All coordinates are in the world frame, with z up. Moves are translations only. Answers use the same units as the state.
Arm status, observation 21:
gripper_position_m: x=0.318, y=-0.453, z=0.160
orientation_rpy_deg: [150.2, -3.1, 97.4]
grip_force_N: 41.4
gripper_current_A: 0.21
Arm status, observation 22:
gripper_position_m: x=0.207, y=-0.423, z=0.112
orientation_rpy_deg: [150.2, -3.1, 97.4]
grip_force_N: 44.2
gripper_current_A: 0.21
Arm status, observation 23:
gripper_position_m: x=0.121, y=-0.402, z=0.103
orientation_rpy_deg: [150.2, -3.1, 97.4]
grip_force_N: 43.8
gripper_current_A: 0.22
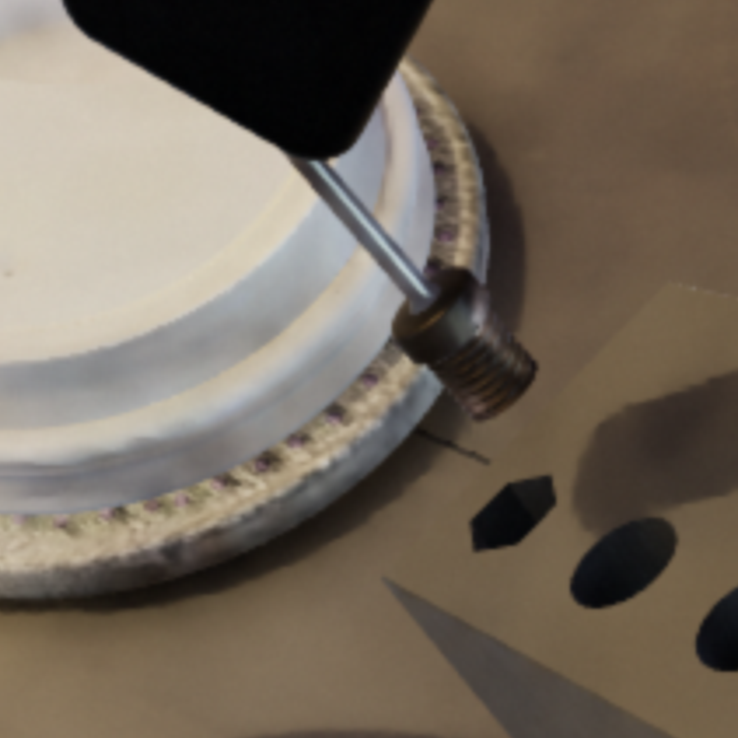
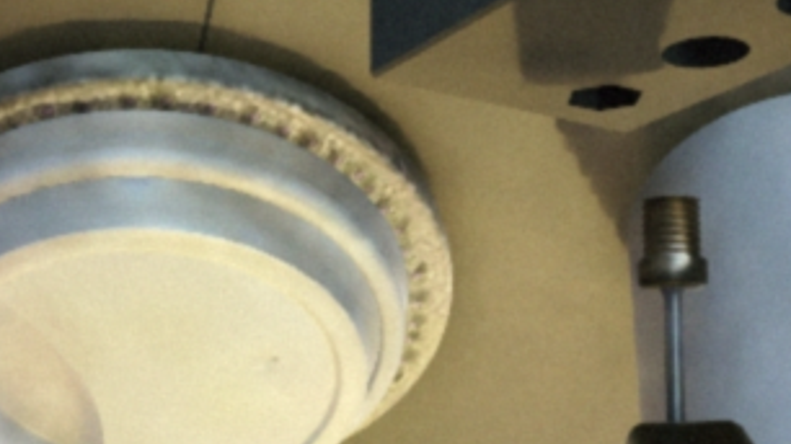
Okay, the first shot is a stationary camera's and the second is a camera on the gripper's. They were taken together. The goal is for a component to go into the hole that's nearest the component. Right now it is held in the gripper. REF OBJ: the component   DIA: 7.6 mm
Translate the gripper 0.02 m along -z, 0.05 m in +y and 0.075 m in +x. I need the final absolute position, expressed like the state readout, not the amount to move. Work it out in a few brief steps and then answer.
Now at x=0.121, y=-0.402, z=0.103
Move by x=0.075, y=0.050, z=-0.020
x: 0.121 + 0.075 = 0.196
y: -0.402 + 0.050 = -0.352
z: 0.103 - 0.020 = 0.083
So: x=0.196, y=-0.352, z=0.083
